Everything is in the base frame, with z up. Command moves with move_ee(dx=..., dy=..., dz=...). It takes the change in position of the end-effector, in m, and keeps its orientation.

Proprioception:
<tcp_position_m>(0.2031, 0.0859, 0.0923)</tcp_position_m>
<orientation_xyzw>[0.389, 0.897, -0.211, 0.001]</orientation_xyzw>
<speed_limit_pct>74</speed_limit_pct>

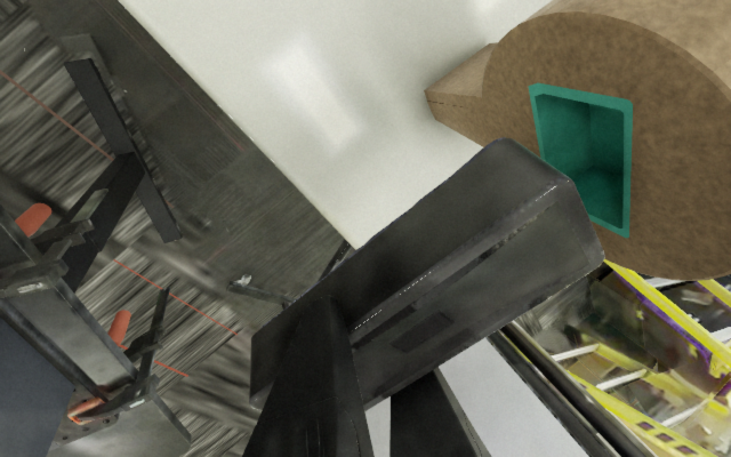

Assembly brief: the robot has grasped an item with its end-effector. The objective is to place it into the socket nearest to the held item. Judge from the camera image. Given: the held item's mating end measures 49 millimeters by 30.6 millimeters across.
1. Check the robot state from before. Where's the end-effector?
(0.2031, 0.0859, 0.0923)
